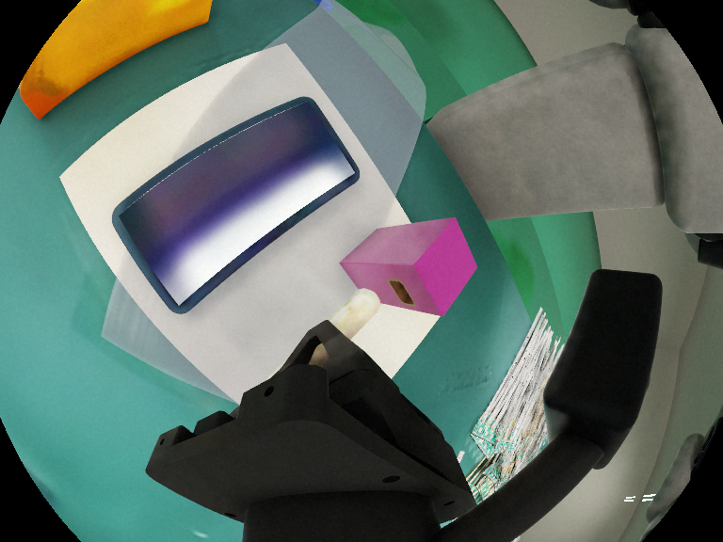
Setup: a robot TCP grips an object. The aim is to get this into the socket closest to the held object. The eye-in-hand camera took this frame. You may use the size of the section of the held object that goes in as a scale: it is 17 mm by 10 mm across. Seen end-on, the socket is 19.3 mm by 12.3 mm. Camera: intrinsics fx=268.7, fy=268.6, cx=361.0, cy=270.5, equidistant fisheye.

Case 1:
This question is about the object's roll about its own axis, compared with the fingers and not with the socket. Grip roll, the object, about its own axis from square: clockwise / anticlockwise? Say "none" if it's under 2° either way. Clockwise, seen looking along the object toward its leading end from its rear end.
clockwise
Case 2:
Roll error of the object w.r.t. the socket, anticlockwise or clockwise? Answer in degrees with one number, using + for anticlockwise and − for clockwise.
-7.0
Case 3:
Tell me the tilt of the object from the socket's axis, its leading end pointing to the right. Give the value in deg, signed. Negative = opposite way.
1.1
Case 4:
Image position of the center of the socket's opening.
[401, 292]
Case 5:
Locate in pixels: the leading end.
[374, 294]
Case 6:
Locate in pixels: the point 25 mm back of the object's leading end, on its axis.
[345, 323]
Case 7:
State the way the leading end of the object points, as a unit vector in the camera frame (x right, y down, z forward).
[0.68, -0.65, 0.32]
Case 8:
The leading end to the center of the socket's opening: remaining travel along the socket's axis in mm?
13.0 mm
